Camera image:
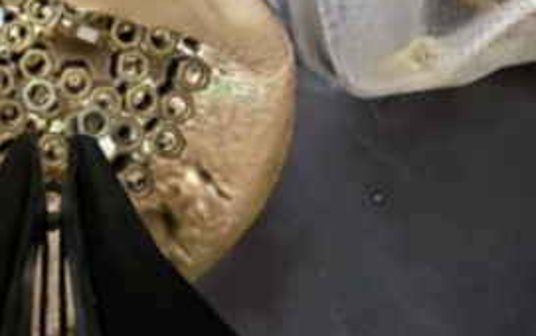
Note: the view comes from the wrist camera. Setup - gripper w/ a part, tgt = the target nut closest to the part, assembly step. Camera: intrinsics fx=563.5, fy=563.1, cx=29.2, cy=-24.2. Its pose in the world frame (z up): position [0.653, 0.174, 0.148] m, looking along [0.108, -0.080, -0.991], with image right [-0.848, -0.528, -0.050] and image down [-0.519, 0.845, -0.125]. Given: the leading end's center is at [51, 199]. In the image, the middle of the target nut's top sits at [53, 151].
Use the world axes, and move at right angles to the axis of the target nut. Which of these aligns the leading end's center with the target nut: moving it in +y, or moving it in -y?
-y

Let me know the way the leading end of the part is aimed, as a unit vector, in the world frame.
[0.05, -0.07, -1.00]

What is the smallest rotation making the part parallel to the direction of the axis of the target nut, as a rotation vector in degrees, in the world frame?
[4, 3, 0]

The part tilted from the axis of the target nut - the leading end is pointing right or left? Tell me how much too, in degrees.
Unclear from this view: somewhere between 11° left and 18° right. A closer look or another angle would help.

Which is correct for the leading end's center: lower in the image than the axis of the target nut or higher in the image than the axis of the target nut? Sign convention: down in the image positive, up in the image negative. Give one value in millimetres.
2

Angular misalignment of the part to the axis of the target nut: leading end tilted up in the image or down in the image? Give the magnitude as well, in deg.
Hard to tell from this view: probably between 26° up and 3° down. A closer look or another angle would help.

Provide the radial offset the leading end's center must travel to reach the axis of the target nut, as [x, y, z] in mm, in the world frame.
[1.1, -2.0, 0.0]
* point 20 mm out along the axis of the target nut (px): [52, 168]
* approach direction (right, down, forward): [0.05, 0.13, 0.99]
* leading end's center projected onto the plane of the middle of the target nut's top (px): [53, 160]
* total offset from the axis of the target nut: 2 mm
